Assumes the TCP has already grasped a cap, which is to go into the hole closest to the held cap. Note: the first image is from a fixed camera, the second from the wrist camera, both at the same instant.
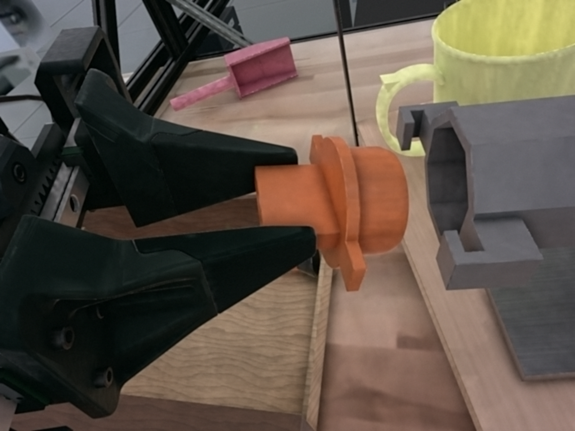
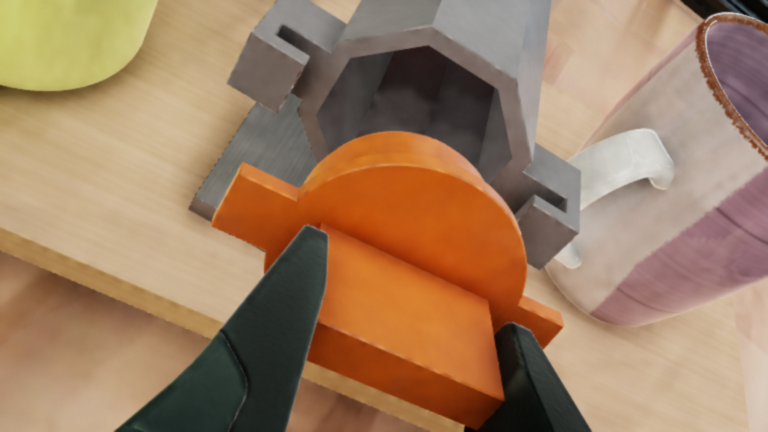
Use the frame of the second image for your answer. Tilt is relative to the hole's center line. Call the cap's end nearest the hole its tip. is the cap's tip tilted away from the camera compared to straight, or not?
yes
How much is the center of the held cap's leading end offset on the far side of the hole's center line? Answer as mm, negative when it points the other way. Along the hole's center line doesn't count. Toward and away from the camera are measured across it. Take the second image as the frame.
5
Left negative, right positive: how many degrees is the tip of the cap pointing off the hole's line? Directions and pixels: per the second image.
-10°
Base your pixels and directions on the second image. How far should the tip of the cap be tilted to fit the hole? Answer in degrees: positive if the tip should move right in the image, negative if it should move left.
+10°
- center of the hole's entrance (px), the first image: (444, 182)
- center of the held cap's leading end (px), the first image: (386, 200)
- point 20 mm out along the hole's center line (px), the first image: (387, 186)
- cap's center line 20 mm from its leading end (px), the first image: (332, 202)
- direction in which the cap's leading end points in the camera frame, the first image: [0.99, -0.06, 0.14]
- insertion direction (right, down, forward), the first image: [0.99, -0.08, -0.08]
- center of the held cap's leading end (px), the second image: (394, 210)
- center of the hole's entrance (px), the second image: (412, 136)
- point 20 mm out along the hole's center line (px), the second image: (394, 190)
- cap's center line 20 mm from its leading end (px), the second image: (395, 271)
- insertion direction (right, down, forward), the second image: [0.21, -0.60, 0.77]
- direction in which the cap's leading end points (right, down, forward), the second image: [0.00, -0.55, 0.84]
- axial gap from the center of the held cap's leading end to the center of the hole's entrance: 20 mm
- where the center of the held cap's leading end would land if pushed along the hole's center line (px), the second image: (412, 155)
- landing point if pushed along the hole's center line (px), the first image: (444, 195)
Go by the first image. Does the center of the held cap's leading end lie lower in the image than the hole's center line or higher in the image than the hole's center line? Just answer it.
lower
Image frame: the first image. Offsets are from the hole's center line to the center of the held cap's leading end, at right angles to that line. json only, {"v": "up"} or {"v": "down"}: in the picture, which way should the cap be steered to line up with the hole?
{"v": "up"}
